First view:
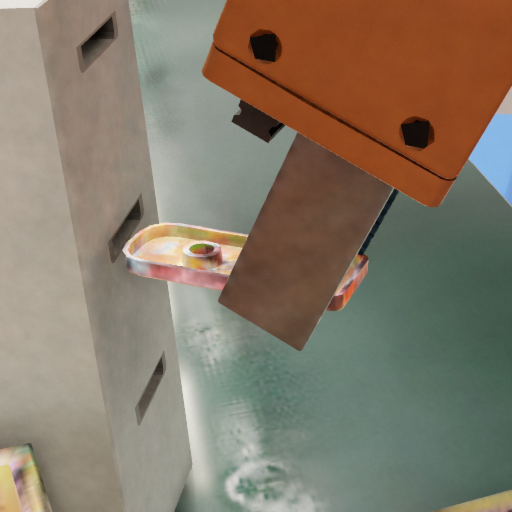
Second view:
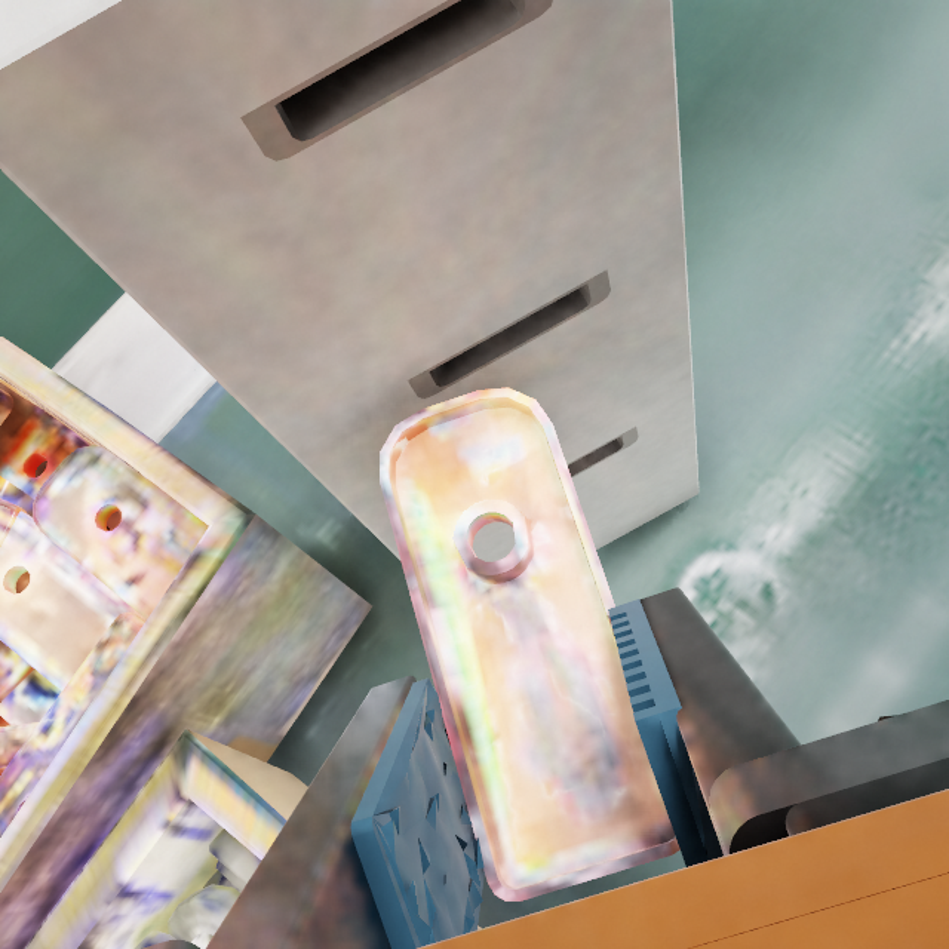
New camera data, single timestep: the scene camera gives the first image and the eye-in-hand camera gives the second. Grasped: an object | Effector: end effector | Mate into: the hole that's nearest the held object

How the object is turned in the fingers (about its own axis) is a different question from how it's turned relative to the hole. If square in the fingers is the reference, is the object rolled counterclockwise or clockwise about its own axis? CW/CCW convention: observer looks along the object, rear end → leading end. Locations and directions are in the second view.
Clockwise
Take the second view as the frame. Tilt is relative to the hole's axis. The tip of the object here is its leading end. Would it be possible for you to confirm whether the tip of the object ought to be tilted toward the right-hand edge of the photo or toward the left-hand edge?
It ought to be tilted toward the left-hand edge.
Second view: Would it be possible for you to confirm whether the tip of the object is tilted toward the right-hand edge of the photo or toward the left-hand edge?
It is tilted toward the right-hand edge.
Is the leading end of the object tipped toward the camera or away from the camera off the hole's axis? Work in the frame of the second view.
Toward
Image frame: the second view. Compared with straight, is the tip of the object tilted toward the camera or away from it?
The tip is tilted 3.1° toward the camera.
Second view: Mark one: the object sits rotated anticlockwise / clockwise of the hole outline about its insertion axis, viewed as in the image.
clockwise
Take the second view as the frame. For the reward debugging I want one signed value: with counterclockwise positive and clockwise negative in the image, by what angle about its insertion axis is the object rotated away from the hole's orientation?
-1.9°
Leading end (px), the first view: [133, 245]
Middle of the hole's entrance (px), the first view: [127, 228]
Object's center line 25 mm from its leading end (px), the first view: [219, 260]
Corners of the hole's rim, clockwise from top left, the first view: [138, 199], [141, 217], [114, 258], [111, 239]
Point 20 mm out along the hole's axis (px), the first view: [197, 229]
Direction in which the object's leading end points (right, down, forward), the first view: [-0.93, -0.16, 0.34]
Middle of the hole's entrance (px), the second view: [511, 337]
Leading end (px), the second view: [452, 406]
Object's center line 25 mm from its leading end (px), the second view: [505, 577]
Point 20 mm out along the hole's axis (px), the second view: [580, 450]
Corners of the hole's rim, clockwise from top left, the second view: [428, 371], [587, 283], [592, 304], [438, 389]
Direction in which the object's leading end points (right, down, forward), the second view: [-0.27, -0.89, 0.35]
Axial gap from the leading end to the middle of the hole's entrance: 5.6 mm
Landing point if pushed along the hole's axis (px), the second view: [435, 375]
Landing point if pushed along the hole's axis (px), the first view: [113, 244]
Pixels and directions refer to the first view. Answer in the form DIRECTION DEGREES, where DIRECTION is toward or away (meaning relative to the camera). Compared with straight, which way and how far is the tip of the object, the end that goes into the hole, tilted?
away 7.9
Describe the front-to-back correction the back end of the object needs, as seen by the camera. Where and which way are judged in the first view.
Leaning away from the camera
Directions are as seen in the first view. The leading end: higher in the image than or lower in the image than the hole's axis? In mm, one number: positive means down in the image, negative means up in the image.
4.6
